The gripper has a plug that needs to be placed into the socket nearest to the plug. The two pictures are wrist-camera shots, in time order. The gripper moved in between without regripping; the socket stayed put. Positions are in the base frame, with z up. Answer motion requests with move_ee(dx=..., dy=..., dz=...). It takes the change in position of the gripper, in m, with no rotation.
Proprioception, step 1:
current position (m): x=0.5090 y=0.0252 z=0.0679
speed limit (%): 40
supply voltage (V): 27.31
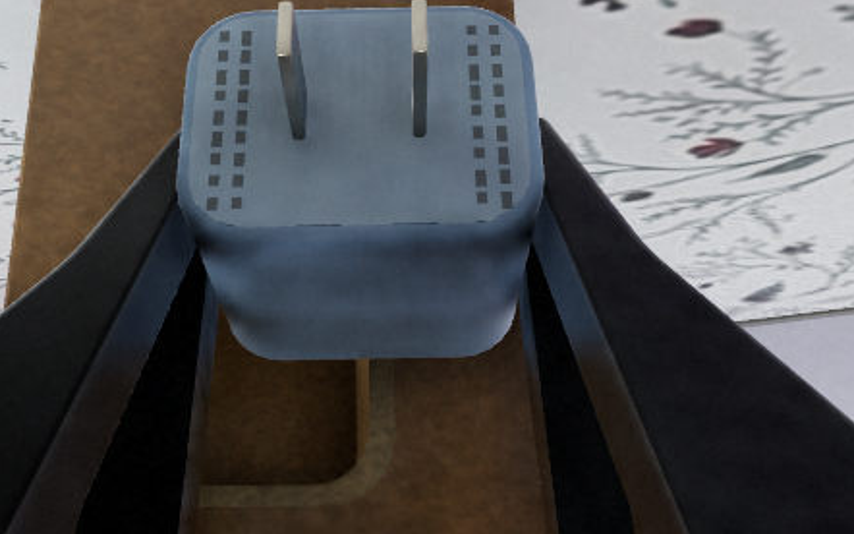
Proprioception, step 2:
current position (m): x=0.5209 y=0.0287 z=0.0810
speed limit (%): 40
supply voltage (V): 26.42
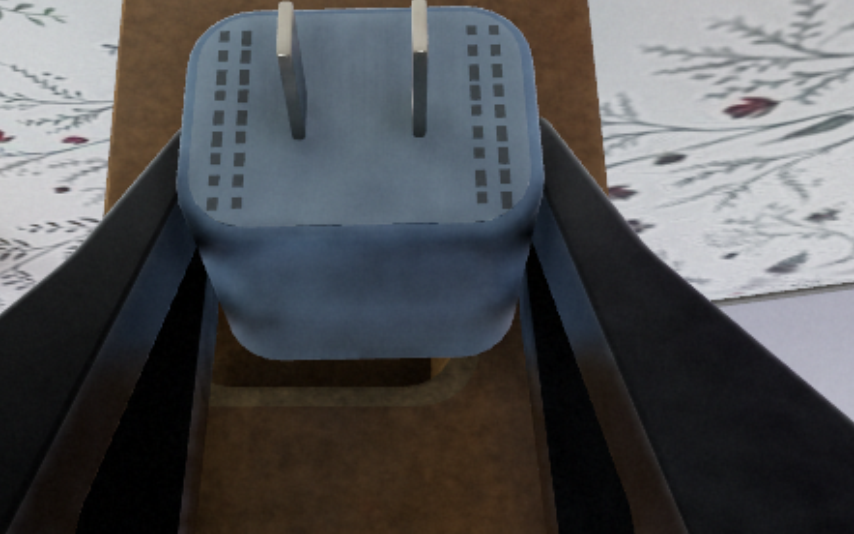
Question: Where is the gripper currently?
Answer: x=0.5209 y=0.0287 z=0.0810
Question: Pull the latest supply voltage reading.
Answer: 26.42 V
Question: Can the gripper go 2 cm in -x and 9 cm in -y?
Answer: move_ee(dx=-0.0200, dy=-0.0900, dz=0.0000)
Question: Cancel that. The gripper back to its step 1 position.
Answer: move_ee(dx=-0.0119, dy=-0.0035, dz=-0.0131)
